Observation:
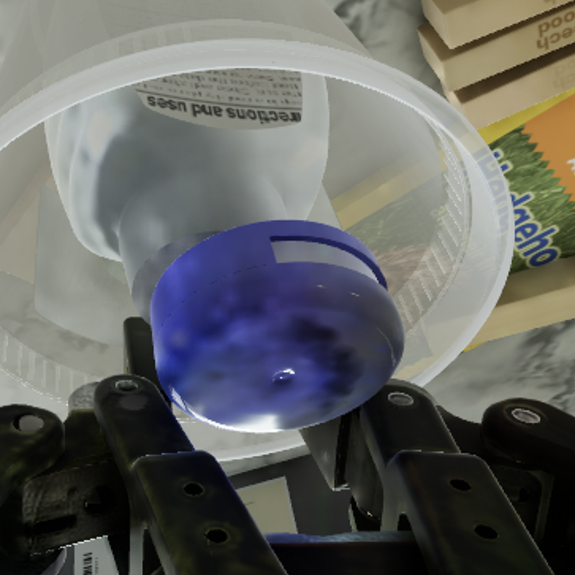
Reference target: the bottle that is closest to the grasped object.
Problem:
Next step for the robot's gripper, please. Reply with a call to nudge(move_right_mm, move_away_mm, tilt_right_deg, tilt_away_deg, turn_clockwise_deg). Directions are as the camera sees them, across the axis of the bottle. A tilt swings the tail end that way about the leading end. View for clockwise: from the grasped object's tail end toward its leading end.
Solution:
nudge(-8.5, 2.8, 0, -1, 0)

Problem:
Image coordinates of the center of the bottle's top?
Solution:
(212, 290)

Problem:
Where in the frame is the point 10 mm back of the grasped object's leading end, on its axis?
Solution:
(275, 348)

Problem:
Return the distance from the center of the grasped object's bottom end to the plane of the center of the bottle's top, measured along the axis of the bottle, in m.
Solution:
0.008 m

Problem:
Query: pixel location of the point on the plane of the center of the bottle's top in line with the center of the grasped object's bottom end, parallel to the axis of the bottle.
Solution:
(255, 271)
